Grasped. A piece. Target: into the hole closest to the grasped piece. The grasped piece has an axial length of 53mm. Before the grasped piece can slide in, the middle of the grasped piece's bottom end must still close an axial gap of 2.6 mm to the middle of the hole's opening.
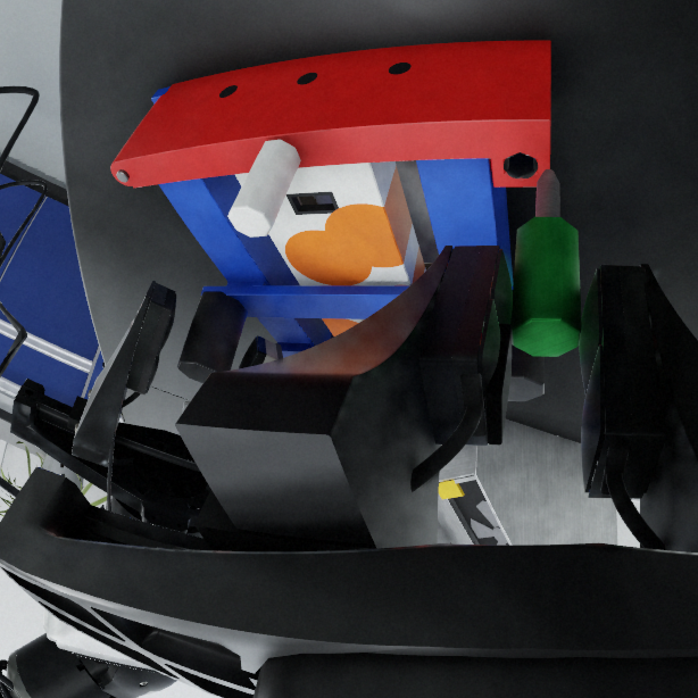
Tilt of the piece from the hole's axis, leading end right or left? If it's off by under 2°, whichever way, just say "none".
none
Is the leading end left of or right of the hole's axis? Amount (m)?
Right, 0.0076 m
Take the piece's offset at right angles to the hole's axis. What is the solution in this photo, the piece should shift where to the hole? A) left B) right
A
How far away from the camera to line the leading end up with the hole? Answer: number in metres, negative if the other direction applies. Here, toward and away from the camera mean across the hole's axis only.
0.0006
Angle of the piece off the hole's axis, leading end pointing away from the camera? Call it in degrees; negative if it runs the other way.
5
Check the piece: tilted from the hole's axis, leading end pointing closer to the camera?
No
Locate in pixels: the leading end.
[548, 172]
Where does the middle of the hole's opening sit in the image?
[520, 166]
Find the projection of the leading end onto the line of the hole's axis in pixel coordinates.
[520, 173]
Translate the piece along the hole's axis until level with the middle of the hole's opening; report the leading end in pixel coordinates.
[548, 166]
